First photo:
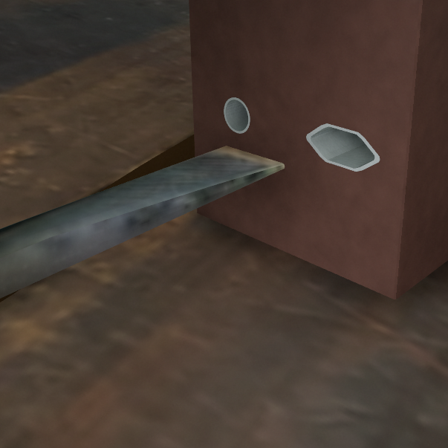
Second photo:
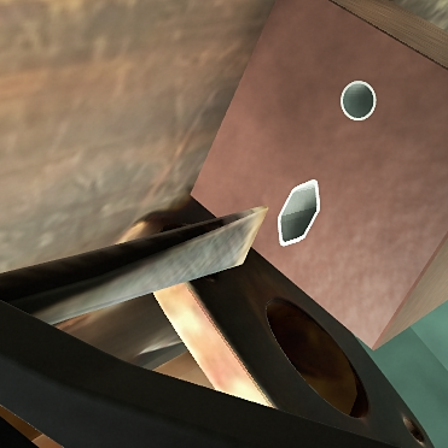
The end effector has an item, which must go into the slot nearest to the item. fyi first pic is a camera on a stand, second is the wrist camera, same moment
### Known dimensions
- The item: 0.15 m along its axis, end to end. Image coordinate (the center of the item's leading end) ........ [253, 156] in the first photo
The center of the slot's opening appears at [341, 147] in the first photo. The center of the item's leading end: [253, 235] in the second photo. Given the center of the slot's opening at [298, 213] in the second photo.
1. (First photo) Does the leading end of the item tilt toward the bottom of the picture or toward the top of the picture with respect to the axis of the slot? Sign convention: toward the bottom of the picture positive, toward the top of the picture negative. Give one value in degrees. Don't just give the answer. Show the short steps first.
Leading end at [253, 156]
50 mm back along its center line: [26, 251]
If it were straight, that would be at [22, 244]
The difference has a component of 8.5 px toward the bottom of the picture
At about 6.69 px/mm, that's 8.5 / 6.69 = 1.3 mm
Its back end leans asin(1.3 / 50) = 1° that way, so its leading end points toward the top of the picture
Final answer: -1
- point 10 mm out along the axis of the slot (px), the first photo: [314, 158]
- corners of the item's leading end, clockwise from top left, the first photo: [224, 144], [284, 163], [285, 169], [224, 151]
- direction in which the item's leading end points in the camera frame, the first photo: [0.62, -0.31, 0.72]
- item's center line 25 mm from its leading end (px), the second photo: [176, 257]
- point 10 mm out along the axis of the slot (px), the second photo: [277, 219]
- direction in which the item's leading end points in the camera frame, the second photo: [0.60, -0.12, 0.79]
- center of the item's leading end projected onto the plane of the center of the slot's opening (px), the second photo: [315, 217]
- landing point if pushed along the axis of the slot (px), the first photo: [335, 126]
